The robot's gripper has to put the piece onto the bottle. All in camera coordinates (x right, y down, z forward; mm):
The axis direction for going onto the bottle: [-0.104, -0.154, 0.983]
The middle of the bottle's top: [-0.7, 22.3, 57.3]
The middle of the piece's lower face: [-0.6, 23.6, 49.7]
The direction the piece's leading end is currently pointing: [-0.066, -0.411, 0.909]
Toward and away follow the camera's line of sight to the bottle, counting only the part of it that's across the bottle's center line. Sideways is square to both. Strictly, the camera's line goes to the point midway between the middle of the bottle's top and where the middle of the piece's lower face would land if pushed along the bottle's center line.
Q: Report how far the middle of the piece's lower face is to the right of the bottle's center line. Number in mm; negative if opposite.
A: -0.7
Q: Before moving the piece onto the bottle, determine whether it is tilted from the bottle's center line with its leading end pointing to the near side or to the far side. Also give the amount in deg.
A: Near side, 15 deg
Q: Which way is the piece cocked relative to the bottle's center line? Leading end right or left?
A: Right
